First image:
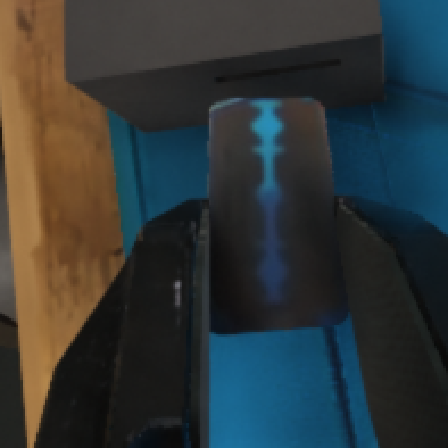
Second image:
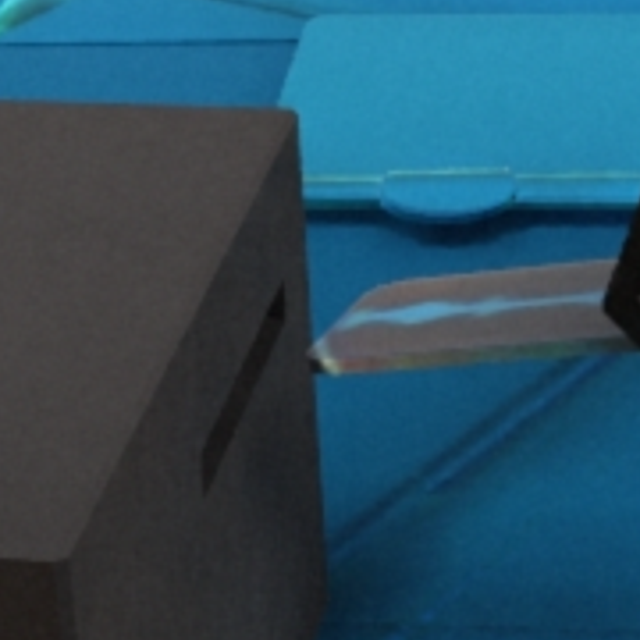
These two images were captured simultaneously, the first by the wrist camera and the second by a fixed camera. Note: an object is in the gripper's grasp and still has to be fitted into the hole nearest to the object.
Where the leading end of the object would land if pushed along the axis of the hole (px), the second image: [234, 322]
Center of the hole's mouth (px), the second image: [245, 382]
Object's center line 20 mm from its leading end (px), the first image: [270, 204]
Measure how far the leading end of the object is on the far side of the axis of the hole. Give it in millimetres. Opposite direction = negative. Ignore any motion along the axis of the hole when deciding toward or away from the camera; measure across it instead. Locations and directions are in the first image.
-5.1
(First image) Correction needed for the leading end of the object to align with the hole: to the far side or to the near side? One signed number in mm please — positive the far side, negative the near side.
+5.1
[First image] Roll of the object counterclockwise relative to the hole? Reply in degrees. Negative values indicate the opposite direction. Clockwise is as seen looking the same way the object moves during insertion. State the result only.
-13.5
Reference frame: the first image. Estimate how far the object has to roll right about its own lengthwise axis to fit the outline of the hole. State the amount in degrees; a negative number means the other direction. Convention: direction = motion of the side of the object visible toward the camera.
-13.5
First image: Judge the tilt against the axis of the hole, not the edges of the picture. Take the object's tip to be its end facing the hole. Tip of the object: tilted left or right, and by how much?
Right by 2.9°
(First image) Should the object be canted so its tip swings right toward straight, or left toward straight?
Left
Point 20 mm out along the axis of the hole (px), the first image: [286, 174]
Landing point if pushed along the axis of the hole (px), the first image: [263, 63]
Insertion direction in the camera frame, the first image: [-0.06, -0.96, 0.28]
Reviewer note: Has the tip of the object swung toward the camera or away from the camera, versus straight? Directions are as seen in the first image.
The tip has swung 9.2° away from the camera.
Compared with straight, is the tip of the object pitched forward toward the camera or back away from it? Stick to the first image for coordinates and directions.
The tip is pitched back away from the camera.
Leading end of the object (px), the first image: [266, 97]
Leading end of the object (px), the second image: [336, 327]
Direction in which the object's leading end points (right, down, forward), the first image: [0.00, -0.91, 0.42]
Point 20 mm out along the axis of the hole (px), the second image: [547, 399]
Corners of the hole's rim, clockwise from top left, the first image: [213, 78], [339, 58], [341, 64], [217, 83]
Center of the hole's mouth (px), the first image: [276, 71]
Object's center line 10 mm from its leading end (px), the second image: [487, 314]
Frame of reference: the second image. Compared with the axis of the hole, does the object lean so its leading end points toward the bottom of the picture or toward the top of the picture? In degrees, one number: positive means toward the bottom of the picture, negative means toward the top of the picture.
+7.5
